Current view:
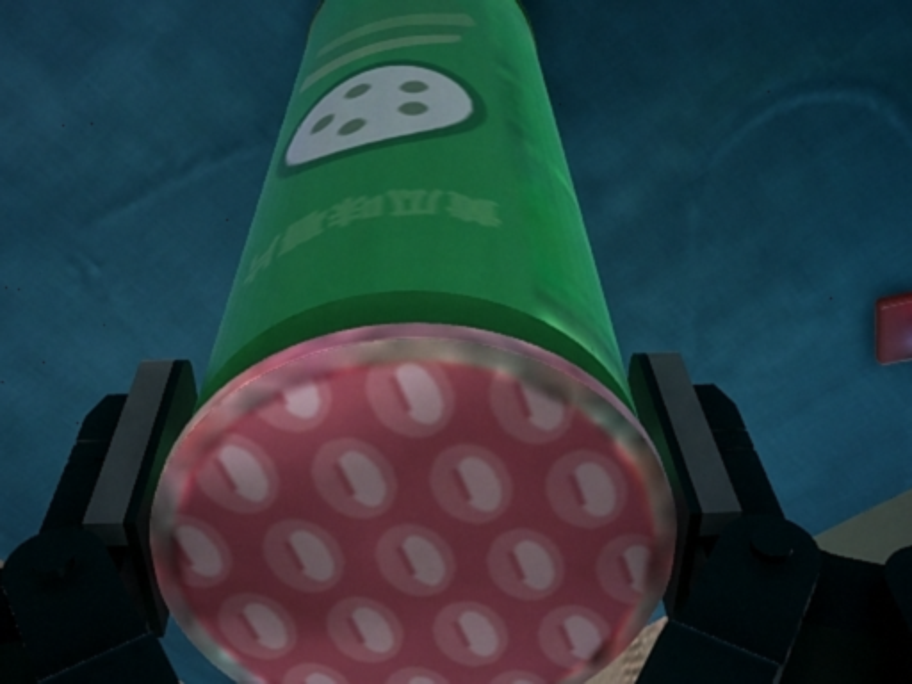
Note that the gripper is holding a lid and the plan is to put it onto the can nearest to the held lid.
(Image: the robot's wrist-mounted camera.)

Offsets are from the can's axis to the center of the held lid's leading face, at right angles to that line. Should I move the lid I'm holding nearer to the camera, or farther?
I should move it farther.

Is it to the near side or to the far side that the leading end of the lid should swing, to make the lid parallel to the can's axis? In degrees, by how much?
3° to the near side
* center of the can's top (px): [416, 485]
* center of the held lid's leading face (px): [415, 541]
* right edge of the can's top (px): [645, 492]
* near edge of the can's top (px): [422, 289]
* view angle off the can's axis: 42°
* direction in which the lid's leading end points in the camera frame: [-0.03, -0.53, 0.85]
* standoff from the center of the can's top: 14.4 mm
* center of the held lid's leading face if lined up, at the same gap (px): [413, 556]
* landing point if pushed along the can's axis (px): [417, 470]
